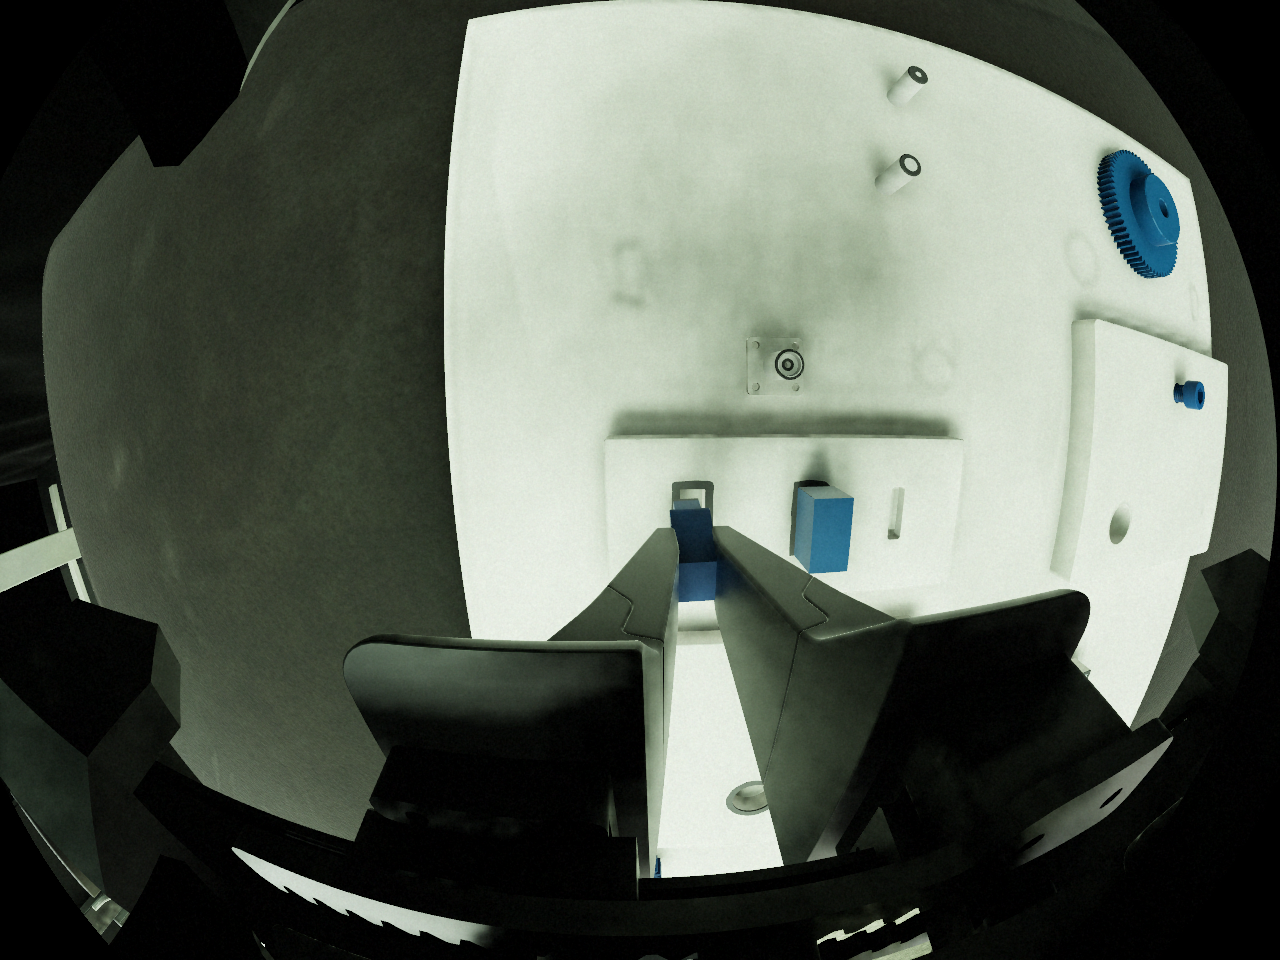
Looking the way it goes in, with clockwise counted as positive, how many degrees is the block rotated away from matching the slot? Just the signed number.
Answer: -2

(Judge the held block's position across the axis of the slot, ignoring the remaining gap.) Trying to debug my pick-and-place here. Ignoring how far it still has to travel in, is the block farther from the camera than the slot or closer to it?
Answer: Closer

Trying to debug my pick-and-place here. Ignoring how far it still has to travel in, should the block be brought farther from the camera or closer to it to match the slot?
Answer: Farther

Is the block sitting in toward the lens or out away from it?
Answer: in

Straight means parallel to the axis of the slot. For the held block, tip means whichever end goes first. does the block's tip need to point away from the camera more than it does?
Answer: yes

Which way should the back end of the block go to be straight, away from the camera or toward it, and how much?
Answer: Toward the camera, 8 degrees.

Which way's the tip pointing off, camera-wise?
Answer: Toward the camera.

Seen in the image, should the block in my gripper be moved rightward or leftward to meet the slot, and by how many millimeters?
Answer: Rightward, 2 mm
